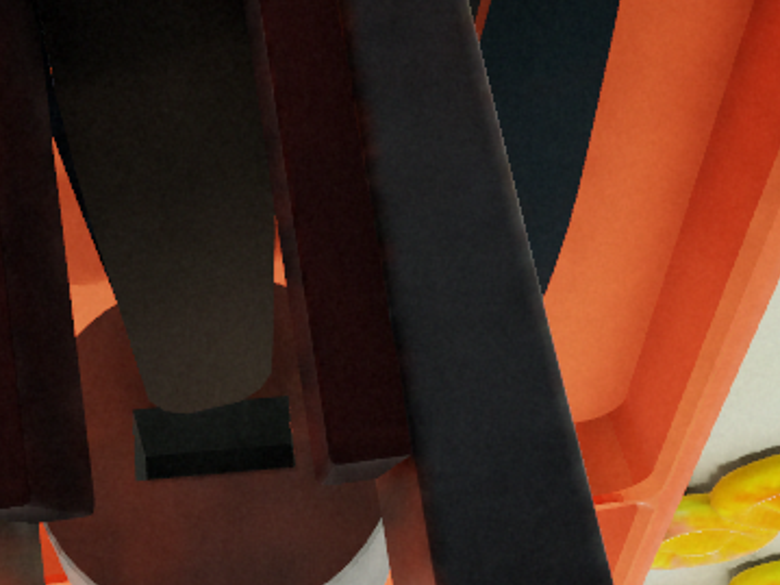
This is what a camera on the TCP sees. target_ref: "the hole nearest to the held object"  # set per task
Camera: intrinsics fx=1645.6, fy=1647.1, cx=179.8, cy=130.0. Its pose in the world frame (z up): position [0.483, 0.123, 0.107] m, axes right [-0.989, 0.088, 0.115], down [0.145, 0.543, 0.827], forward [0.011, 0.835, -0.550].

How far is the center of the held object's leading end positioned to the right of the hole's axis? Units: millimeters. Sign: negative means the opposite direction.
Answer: 0
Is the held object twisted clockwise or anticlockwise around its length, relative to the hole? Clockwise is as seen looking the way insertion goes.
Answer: anticlockwise
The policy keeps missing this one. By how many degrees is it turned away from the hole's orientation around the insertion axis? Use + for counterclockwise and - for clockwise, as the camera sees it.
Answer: 9°
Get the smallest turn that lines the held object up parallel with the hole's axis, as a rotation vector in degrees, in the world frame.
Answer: [0, 0, 0]
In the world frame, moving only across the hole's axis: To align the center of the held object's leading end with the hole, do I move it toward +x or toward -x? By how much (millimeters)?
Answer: 0 mm
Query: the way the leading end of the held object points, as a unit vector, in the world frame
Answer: [-0.01, 1.00, 0.01]
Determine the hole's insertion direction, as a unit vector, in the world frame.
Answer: [0.00, 1.00, 0.00]
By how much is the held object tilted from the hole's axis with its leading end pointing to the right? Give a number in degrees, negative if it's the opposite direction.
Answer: 0
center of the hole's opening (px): (212, 437)
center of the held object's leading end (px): (209, 389)
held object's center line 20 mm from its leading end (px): (186, 267)
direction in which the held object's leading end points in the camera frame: [0.09, 0.55, 0.83]
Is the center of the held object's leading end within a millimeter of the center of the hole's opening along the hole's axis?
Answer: no
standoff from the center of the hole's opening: 10 mm
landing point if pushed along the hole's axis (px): (218, 437)
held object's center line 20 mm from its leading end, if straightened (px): (188, 269)
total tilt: 1°
